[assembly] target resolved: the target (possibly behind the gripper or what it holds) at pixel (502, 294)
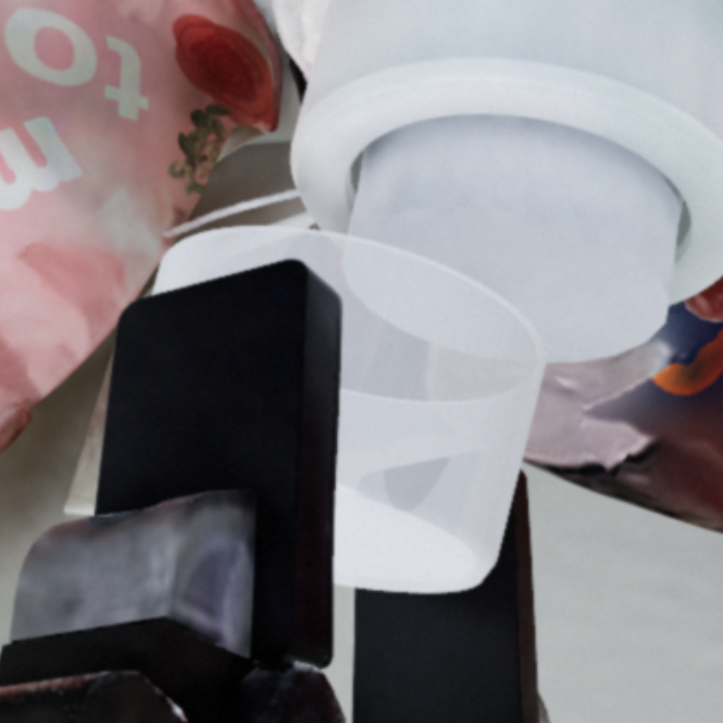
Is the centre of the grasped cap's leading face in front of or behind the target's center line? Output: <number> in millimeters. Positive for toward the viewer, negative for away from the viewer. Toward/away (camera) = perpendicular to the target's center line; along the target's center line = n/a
3
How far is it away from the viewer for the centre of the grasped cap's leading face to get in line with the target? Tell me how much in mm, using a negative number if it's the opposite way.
3
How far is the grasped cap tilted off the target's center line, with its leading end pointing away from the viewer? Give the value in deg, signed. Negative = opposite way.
-2
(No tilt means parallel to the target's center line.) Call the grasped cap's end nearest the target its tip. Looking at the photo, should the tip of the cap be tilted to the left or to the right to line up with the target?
To the left.
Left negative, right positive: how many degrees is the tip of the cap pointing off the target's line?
2°
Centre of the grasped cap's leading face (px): (352, 325)
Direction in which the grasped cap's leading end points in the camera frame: [0.22, -0.91, 0.35]
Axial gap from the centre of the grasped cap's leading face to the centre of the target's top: 9 mm
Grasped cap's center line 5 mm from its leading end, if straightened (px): (343, 363)
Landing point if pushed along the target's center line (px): (367, 256)
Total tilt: 3°
